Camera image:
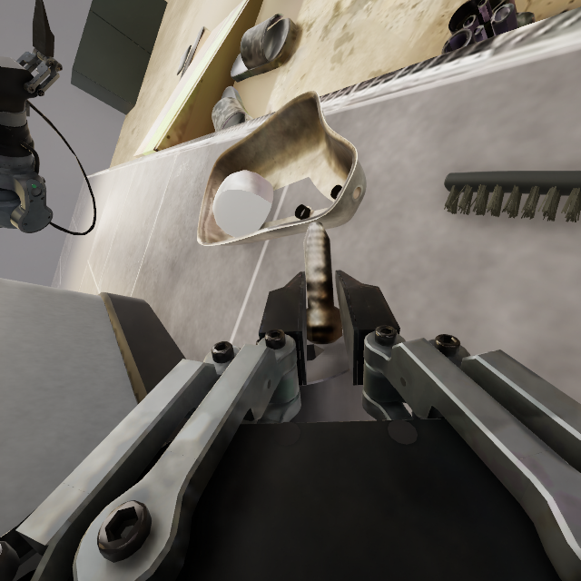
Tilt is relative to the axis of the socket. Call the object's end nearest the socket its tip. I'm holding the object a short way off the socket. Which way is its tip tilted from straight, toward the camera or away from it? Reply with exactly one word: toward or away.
toward
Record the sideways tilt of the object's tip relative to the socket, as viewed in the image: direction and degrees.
Left, 6°
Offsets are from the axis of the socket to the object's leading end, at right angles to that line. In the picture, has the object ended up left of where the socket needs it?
No
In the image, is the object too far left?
No
